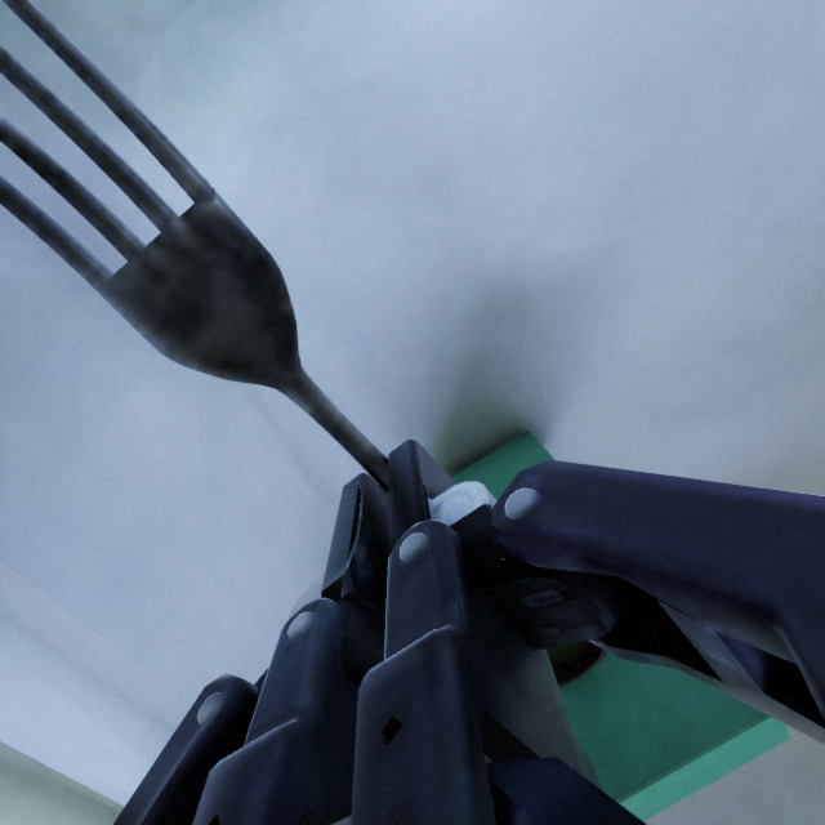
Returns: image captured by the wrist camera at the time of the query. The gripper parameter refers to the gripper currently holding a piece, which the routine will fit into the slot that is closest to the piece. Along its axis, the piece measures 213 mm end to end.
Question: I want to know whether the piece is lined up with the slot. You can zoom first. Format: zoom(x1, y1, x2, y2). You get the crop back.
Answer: zoom(490, 600, 650, 760)
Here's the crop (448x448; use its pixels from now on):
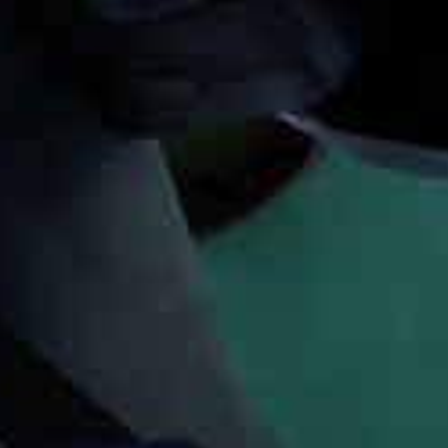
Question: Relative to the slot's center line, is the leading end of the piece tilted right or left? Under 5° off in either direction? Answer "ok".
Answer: right
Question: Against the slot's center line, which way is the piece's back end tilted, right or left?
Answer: left
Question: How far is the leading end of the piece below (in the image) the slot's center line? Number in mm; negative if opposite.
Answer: -1.8
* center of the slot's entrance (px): [223, 187]
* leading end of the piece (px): [239, 163]
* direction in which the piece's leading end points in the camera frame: [0.60, 0.66, 0.45]
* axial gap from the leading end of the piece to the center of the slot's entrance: 0.8 mm
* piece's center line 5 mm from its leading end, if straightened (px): [226, 143]
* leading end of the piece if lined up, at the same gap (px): [221, 184]
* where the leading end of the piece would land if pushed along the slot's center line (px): [242, 166]
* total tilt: 8°
